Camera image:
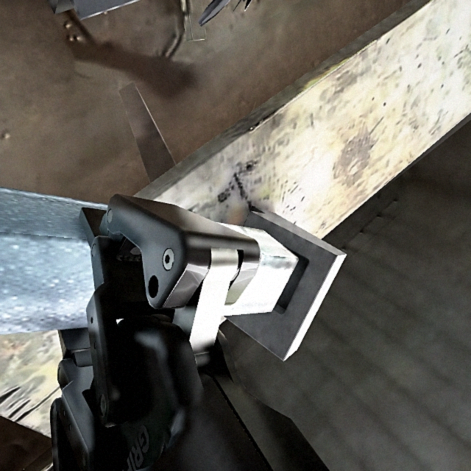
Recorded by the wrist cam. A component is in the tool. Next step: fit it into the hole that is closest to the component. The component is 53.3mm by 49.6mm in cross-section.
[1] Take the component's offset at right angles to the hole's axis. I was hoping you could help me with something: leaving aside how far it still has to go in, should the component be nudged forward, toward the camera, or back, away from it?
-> back
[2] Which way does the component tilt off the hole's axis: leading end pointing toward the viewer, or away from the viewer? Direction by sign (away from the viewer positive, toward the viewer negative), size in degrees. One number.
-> -16
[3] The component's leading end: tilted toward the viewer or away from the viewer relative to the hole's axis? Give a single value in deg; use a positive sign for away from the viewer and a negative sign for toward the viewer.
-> -16
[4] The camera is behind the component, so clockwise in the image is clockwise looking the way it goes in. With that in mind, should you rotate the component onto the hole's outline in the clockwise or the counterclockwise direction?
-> Rotate it in the counterclockwise direction.
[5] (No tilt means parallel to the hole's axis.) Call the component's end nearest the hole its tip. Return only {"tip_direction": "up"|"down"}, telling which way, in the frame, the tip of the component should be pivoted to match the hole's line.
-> {"tip_direction": "up"}
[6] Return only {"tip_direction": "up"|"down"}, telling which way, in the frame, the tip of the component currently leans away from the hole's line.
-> {"tip_direction": "down"}
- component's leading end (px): (265, 269)
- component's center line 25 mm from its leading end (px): (244, 268)
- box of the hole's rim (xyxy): [237, 233, 310, 315]
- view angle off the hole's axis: 25°
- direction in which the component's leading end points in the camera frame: [0.75, 0.10, 0.65]
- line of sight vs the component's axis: 43°
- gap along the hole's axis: 13 mm
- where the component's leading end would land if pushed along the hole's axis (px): (272, 268)
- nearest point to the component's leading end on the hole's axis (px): (264, 274)
